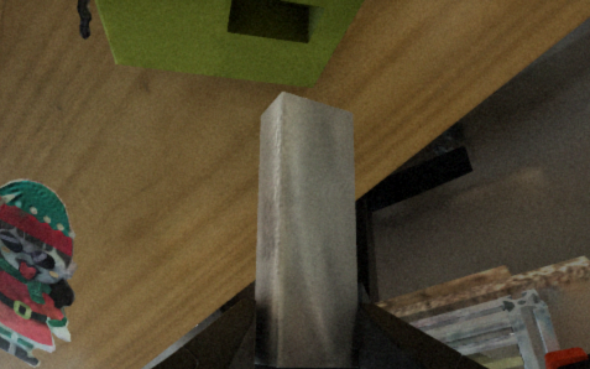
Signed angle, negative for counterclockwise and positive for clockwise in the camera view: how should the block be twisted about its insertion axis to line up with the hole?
-14°

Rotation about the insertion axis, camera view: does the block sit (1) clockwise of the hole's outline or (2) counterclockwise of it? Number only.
1

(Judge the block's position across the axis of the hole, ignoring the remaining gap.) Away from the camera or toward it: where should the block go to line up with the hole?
Toward it

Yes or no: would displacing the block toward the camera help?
Yes

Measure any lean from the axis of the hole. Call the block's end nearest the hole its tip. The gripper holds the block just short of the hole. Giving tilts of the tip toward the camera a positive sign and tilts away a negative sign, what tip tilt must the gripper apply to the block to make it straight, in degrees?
+6°

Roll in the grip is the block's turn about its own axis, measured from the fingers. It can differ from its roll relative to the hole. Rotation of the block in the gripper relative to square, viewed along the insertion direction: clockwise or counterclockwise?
Clockwise

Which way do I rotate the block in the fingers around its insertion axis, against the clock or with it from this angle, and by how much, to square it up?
Against the clock, 25°

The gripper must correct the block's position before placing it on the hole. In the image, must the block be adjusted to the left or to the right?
To the left

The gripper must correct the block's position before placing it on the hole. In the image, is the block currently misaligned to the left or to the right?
To the right

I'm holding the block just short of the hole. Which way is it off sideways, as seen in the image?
Right.
